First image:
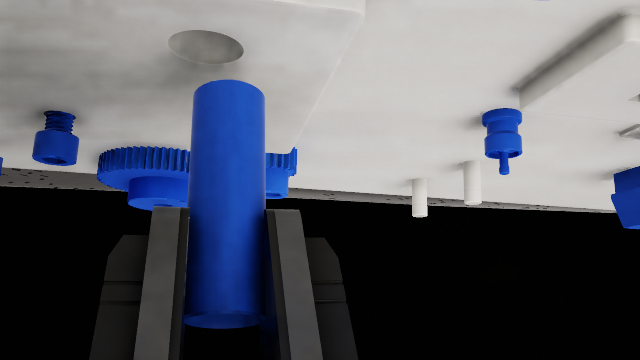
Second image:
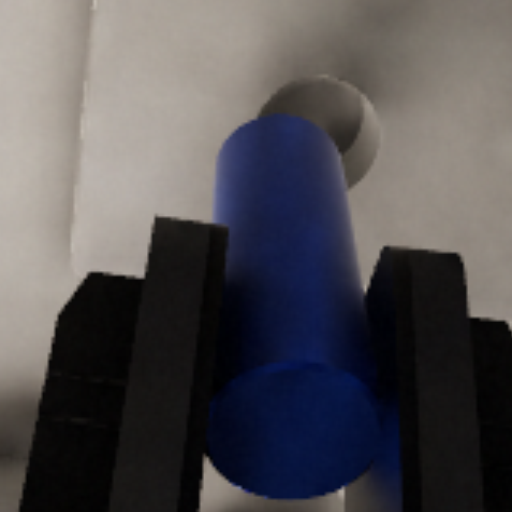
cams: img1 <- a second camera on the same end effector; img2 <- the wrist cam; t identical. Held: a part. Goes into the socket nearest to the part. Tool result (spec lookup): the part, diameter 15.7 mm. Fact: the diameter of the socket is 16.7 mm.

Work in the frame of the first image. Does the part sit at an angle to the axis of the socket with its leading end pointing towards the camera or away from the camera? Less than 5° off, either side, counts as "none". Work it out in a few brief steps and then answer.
If it were straight, the part would be seen about 69° from end-on
It's seen about 58° from end-on
Its rear end leans 69 - 58 = 11° towards the camera, so its leading end points away from the camera
So: Away

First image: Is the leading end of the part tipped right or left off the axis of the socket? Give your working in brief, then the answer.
Leading end at (229, 97)
30 mm back along its center line: (226, 225)
If it were straight, that would be at (220, 232)
The difference has a component of 4.6 px right
At about 4.93 px/mm, that's 4.6 / 4.93 = 0.9 mm
Its rear end leans asin(0.9 / 30) = 2° that way, so its leading end points left
So: Left

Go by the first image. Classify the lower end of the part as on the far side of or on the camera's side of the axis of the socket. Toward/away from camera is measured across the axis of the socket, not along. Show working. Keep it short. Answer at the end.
The first image: leading end at (229, 97), socket at (205, 48)
The second image: leading end at (278, 171), socket at (317, 138)
Let g be the gap along the axis, d the offset away from the first image's camera, and s the offset to the right in the first image
s ≈ 6.0 mm
In the first image it looks 10.0 mm out along the axis: 0.9 g + 0.43 d - 0.01 s = 10.0
In the second image it looks 1.7 mm out along the axis: 0.29 g - 0.81 d - 0.5 s = 1.7
Solving: g = 11.9 mm, d = -1.5 mm
So: Camera's side

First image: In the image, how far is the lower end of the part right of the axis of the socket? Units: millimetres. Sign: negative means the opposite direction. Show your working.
Leading end at (229, 97), socket at (205, 48)
Gap along the axis ≈ 11.9 mm
Pushed straight in, it lands at (232, 48)
Its miss has a component of 26.9 px right
Scale that way ≈ 4.49 px/mm
Offset = 26.9 / 4.49 = 6.0 mm
So: 6.0
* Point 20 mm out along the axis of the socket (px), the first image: (199, 132)
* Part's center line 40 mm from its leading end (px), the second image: (290, 373)
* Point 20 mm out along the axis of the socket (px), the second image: (337, 183)
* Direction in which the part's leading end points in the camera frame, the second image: [-0.02, -0.49, 0.87]
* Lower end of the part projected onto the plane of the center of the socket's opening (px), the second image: (271, 145)
